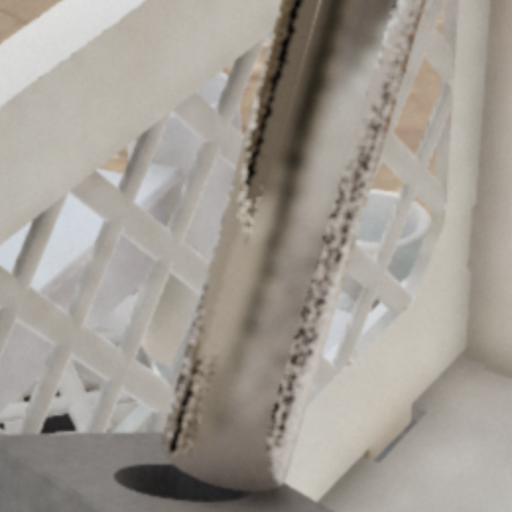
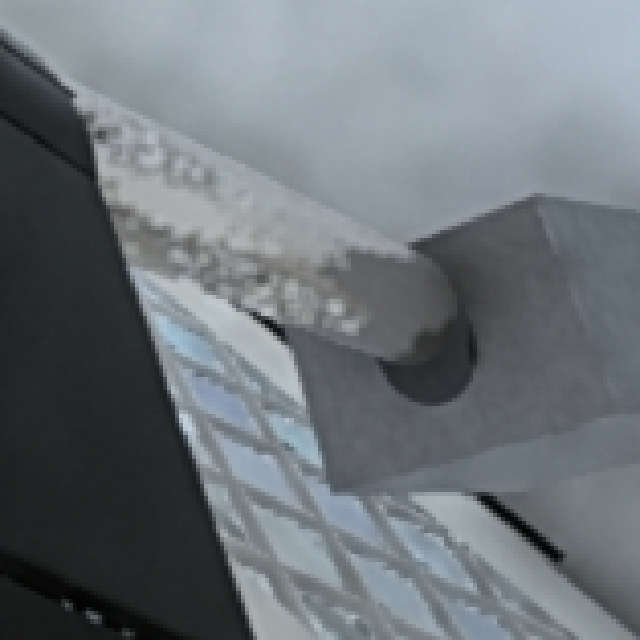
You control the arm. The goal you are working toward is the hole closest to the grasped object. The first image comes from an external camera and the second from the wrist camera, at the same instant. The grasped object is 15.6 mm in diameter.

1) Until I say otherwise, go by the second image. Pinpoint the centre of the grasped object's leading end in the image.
[402, 305]

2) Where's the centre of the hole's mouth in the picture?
[422, 341]

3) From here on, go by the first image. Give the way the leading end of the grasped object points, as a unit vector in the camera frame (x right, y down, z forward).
[-0.27, 0.88, 0.38]

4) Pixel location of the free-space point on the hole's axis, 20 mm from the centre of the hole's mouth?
[201, 318]

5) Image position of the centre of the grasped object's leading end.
[223, 459]

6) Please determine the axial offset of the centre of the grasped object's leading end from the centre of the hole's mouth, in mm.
2.9

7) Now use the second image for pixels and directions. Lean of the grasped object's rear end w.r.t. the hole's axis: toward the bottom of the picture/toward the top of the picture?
Up

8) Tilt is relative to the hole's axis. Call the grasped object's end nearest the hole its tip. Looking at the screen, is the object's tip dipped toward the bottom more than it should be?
Yes

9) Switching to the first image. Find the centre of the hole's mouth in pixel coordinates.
[184, 482]

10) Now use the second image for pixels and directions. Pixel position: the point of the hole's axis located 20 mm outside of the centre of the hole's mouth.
[336, 334]

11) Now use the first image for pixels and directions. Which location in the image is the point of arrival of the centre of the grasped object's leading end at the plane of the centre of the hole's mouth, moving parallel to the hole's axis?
[221, 482]

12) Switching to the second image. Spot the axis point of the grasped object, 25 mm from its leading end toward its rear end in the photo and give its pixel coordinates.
[326, 273]

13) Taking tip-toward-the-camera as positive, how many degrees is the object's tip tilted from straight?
-12 degrees

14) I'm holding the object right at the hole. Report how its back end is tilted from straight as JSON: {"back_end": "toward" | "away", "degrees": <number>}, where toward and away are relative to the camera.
{"back_end": "toward", "degrees": 12}

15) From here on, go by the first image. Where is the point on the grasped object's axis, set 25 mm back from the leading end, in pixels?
[276, 271]

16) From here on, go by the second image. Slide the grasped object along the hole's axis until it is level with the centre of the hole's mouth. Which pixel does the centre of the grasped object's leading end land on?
[414, 306]

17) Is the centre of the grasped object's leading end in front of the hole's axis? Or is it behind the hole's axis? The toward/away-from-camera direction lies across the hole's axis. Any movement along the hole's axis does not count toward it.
Behind

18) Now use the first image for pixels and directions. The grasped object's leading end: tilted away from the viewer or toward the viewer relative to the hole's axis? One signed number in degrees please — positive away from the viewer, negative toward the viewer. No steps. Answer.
+11

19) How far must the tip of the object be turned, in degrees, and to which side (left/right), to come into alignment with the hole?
9 degrees, right
